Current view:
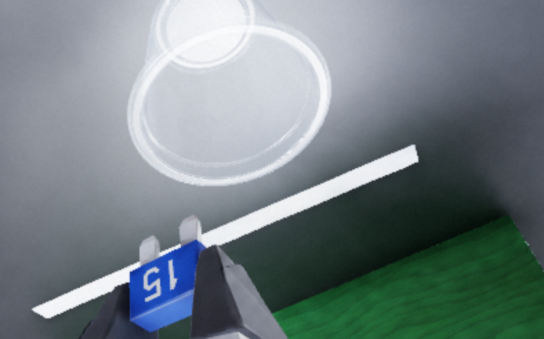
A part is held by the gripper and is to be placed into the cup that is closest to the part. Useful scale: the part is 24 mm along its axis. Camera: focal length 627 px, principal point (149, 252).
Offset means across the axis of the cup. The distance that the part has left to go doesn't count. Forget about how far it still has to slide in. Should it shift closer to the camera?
Yes
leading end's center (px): (168, 227)
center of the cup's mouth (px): (229, 114)
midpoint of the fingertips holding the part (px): (171, 269)
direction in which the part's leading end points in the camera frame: [-0.03, -0.80, 0.60]
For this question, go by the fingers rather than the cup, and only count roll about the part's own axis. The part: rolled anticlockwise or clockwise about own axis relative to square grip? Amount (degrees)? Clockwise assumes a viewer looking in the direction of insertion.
0°
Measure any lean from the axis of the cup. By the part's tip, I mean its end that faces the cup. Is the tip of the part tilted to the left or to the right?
The tip is tilted to the right.
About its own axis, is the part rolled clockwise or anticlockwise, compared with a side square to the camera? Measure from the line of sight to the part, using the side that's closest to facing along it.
anticlockwise
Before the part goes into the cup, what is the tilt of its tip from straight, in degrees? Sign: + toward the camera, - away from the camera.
+2°
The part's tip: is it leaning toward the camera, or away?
toward
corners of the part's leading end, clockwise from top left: (140, 239), (194, 212), (197, 214), (144, 242)
